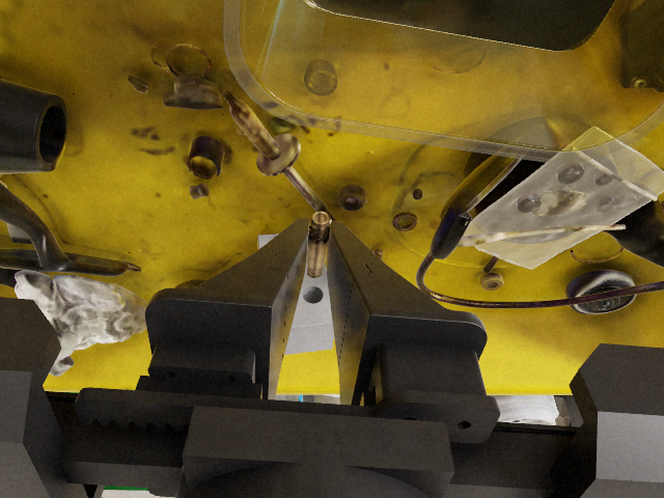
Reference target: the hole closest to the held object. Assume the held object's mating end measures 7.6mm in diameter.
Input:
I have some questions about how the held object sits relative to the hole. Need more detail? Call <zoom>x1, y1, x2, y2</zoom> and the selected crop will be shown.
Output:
<zoom>270, 220, 380, 330</zoom>
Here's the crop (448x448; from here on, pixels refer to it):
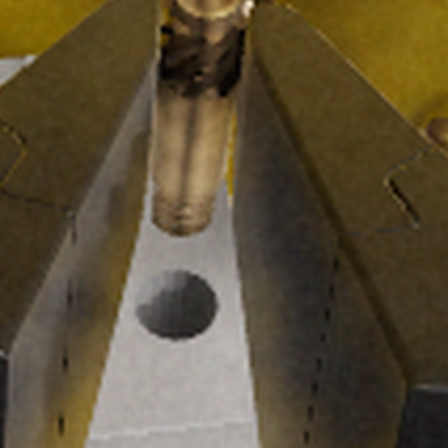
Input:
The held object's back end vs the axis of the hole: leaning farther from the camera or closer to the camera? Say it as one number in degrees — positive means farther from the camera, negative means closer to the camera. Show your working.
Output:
Leading end at [181, 207]
30 mm back along its center line: [205, 12]
If it were straight, that would be at [202, 9]
The difference has a component of 3.3 px closer to the camera
At about 8.8 px/mm, that's 3.3 / 8.8 = 0.4 mm
Its back end leans asin(0.4 / 30) = 1° that way, so its leading end points farther from the camera
=> -1
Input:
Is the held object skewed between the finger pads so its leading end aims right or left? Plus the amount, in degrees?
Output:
0°
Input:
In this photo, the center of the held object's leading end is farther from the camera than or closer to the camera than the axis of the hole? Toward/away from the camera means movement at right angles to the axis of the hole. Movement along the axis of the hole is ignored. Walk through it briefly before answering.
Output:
Leading end at [181, 207], hole at [175, 304]
Gap along the axis ≈ 12.4 mm
Pushed straight in, it lands at [173, 277]
Its miss has a component of 26.8 px farther from the camera
Scale that way ≈ 8.27 px/mm
Offset = 26.8 / 8.27 = 3.2 mm
=> Farther
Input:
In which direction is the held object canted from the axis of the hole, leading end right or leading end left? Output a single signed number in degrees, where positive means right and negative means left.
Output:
-1
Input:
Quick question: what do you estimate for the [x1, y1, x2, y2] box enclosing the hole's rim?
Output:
[133, 269, 218, 341]
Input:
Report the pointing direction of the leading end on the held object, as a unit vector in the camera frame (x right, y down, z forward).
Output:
[-0.10, 0.60, 0.80]
